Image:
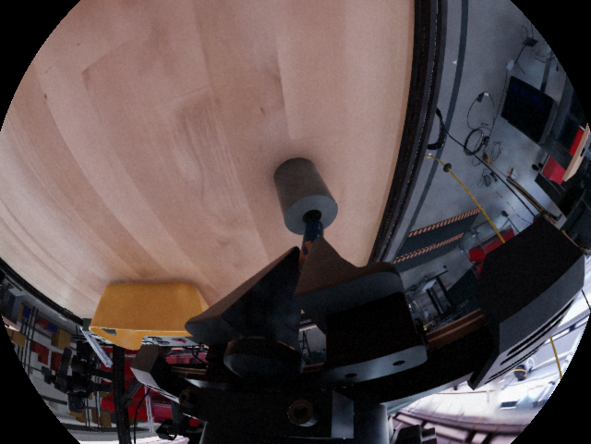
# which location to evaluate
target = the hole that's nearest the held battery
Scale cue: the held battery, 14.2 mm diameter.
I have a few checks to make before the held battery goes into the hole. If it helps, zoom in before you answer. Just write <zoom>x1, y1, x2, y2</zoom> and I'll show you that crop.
<zoom>260, 180, 360, 280</zoom>
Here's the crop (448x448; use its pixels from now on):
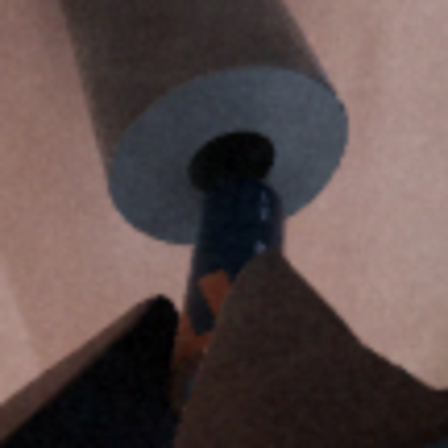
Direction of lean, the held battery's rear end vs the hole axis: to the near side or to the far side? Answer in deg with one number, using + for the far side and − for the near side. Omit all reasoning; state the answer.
-27
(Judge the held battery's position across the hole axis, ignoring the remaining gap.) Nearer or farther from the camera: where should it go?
nearer
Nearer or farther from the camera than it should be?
farther
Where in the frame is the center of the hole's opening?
[232, 164]
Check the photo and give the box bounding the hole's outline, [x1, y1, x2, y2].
[187, 130, 275, 196]
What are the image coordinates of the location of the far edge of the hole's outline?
[242, 191]
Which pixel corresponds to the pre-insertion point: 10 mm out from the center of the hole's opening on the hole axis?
[249, 208]
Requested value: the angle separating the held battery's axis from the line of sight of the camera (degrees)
27
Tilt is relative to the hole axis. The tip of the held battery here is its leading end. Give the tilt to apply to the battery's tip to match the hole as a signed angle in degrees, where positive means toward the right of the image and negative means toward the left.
-12°
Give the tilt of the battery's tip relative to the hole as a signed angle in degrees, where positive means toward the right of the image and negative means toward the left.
+12°
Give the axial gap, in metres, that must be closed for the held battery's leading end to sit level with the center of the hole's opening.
0.0042 m
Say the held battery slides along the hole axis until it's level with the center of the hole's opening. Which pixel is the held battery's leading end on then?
[235, 195]
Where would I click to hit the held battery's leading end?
[242, 213]
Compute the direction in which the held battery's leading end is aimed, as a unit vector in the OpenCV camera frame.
[0.13, -0.43, 0.89]
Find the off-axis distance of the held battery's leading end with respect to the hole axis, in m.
0.0080
